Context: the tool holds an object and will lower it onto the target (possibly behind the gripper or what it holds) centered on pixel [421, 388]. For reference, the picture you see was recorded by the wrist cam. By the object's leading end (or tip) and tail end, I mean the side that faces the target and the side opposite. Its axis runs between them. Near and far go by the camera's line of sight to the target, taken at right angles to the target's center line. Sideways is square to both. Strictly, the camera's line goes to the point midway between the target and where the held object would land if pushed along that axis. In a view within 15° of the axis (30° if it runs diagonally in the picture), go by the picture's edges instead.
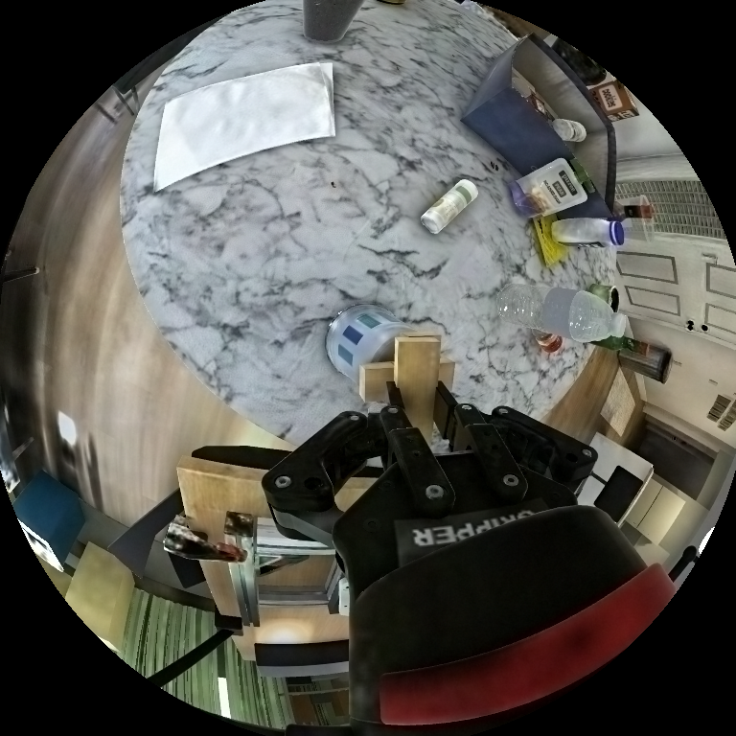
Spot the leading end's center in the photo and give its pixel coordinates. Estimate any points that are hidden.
(412, 393)
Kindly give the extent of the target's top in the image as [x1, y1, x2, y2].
[401, 334, 442, 437]
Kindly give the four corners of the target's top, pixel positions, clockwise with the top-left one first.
(407, 335), (442, 334), (432, 431), (401, 437)
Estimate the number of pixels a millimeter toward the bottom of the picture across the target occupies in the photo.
1.4
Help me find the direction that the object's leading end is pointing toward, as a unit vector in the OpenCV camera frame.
[-0.03, -0.29, 0.96]
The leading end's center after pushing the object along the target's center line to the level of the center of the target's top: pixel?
(407, 389)
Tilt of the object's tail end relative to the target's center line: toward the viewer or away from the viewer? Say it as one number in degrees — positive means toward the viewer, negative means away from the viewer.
12
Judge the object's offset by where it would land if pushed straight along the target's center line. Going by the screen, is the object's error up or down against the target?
The error is down on the screen.
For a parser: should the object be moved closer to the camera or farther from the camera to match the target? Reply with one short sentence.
It should be moved farther from the camera.
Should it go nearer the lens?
No
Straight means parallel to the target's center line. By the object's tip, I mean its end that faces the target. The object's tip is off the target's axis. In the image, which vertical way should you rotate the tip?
Down
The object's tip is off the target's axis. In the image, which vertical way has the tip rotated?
Up
